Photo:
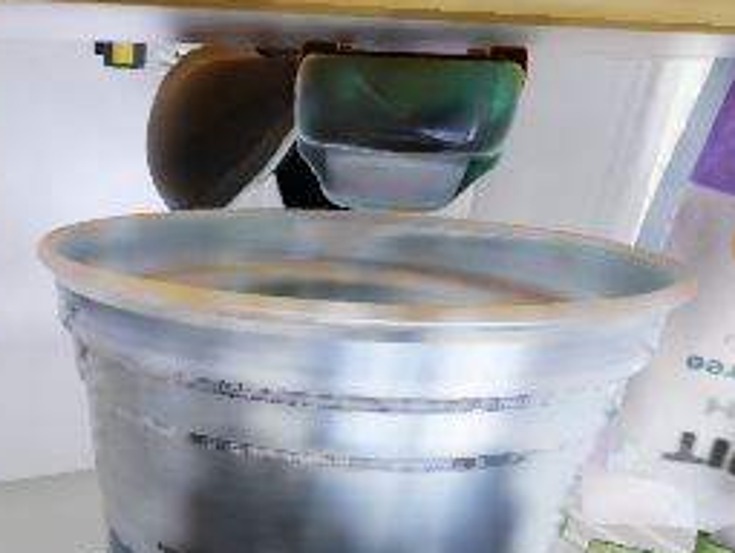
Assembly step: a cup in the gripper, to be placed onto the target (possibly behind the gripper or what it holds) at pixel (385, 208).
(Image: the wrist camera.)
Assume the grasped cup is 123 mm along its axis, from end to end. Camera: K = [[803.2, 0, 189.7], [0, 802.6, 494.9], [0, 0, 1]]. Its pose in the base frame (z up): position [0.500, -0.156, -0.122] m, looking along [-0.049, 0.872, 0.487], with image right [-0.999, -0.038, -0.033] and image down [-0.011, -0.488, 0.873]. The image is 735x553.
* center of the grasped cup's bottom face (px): [347, 240]
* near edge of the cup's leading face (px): [330, 303]
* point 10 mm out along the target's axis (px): [375, 274]
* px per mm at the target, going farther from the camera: 1.1
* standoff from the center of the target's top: 5 mm
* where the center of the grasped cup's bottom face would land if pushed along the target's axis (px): [352, 204]
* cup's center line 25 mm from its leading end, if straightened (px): [328, 389]
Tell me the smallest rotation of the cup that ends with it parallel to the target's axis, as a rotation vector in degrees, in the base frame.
[-4, 0, 0]
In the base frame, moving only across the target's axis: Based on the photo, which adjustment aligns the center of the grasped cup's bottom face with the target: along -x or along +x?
-x
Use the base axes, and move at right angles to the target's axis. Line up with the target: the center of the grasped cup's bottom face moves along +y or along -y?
-y
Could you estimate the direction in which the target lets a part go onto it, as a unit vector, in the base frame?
[0.00, 0.00, -1.00]
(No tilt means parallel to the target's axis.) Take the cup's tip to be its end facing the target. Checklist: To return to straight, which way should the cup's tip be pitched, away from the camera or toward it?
The tip should be pitched 3° toward the camera.
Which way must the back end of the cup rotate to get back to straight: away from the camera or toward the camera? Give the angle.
Away from the camera, 3°
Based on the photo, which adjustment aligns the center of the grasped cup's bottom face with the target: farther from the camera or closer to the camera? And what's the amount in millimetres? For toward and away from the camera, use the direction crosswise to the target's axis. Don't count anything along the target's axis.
Hard to tell from this view: probably between 7 mm closer and 5 mm farther. A closer look or another angle would help.
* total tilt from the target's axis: 4 deg
